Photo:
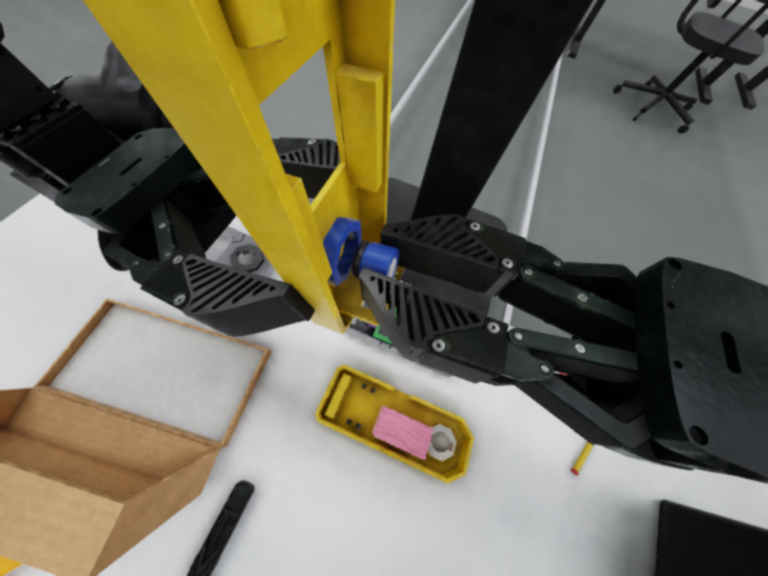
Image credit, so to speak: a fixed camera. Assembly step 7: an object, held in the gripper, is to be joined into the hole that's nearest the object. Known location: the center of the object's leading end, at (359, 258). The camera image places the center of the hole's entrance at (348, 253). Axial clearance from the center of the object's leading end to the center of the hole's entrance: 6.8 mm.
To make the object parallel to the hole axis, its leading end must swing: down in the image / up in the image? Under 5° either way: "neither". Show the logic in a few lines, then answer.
Leading end at (359, 258)
10 mm back along its center line: (375, 263)
If it were straight, that would be at (375, 264)
The difference has a component of 0.6 px up in the image
At about 1.84 px/mm, that's 0.6 / 1.84 = 0.3 mm
Its back end leans asin(0.3 / 10) = 2° that way, so its leading end points down in the image
So: neither
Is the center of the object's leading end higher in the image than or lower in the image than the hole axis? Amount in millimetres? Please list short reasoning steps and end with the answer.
Leading end at (359, 258), hole at (348, 253)
Gap along the axis ≈ 6.8 mm
Pushed straight in, it lands at (347, 255)
Its miss has a component of 1.3 px down in the image
Scale that way ≈ 1.81 px/mm
Offset = 1.3 / 1.81 = 0.7 mm
So: Lower, 0.7 mm
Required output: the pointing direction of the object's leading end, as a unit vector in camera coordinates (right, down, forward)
[-0.93, -0.30, 0.22]
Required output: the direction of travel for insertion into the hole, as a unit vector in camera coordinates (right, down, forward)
[-0.93, -0.33, 0.15]
